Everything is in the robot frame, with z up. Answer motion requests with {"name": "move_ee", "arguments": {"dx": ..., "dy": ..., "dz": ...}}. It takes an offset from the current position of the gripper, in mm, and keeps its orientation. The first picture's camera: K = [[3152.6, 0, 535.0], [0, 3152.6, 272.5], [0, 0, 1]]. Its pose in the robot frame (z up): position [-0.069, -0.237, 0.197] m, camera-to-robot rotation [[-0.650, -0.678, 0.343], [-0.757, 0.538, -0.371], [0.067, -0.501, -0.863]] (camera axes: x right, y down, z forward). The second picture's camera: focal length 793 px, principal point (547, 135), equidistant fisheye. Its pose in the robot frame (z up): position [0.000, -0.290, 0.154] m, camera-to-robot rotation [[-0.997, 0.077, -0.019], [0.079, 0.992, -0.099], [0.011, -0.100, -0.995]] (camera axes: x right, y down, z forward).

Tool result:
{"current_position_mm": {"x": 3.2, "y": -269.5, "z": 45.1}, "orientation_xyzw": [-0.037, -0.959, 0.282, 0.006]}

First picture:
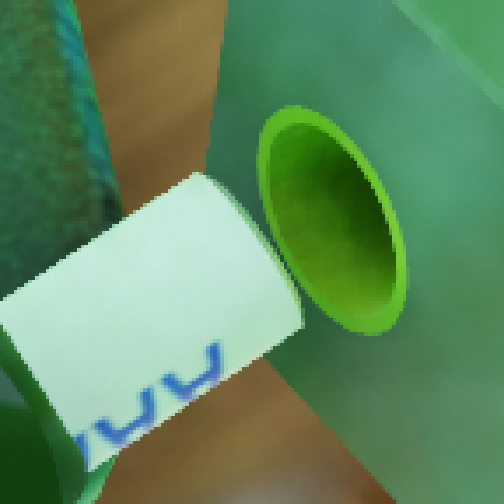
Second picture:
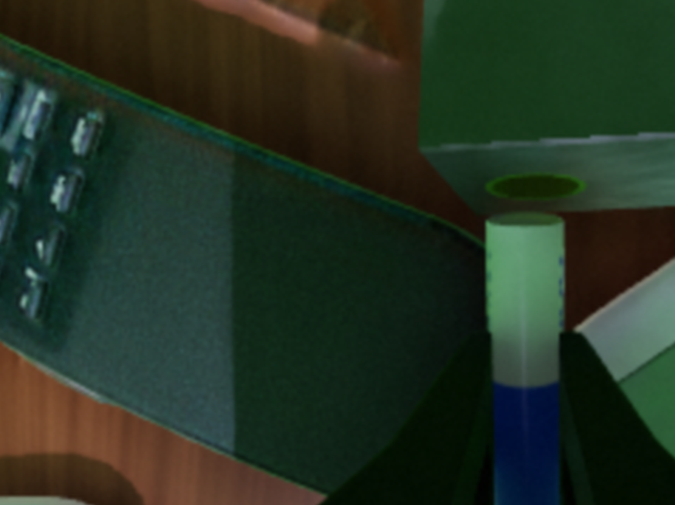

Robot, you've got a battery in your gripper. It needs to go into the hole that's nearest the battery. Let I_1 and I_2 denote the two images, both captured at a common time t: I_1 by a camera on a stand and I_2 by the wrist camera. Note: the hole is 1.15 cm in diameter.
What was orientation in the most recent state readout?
[-0.037, -0.959, 0.282, 0.006]
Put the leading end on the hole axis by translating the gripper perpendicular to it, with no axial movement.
{"name": "move_ee", "arguments": {"dx": -1.6, "dy": -0.3, "dz": 1.8}}
